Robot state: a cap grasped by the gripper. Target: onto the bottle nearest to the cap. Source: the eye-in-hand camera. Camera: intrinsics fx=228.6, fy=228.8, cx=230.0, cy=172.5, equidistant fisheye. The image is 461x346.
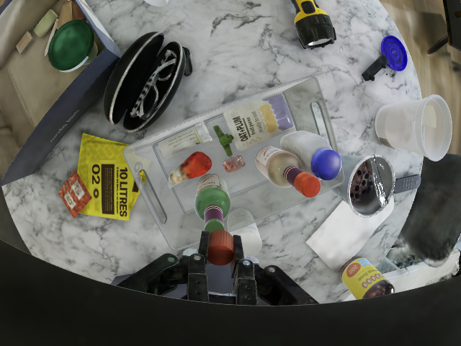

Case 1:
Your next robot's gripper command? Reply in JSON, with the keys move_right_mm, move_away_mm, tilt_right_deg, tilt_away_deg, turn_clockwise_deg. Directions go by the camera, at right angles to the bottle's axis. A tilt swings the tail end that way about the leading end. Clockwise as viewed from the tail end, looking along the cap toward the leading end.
{"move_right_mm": -4.6, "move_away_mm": 6.5, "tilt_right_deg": 4, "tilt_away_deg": -7, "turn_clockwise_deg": 0}
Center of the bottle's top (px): (214, 230)
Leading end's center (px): (220, 240)
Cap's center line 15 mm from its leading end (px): (220, 251)
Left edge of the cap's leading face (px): (206, 241)
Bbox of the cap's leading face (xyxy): [206, 229, 233, 250]
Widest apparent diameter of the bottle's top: 20 px
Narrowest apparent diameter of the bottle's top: 17 px
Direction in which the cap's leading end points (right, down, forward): [-0.03, -0.33, 0.94]
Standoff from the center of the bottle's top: 35 mm
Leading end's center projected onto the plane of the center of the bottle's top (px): (218, 224)
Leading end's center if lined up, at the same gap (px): (215, 247)
